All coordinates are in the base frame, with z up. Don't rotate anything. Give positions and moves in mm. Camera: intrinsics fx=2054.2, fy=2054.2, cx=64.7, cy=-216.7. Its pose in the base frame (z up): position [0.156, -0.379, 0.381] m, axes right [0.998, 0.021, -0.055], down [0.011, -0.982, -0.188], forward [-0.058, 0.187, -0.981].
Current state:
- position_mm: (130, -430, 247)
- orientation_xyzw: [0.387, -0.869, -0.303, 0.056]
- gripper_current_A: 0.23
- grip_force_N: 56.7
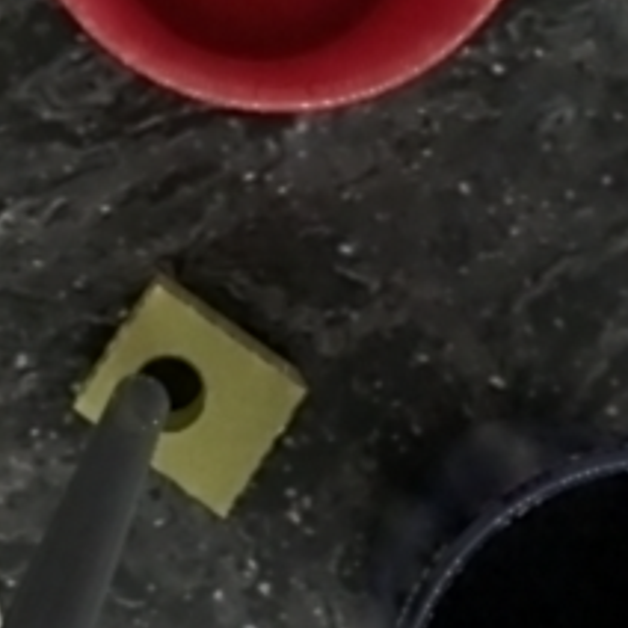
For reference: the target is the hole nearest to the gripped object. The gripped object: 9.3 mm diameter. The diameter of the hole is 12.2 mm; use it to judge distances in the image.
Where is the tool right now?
(130, -430, 247)
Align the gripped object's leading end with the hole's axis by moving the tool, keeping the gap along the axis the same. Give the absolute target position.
(135, -429, 247)
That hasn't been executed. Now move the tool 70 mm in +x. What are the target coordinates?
(200, -430, 247)
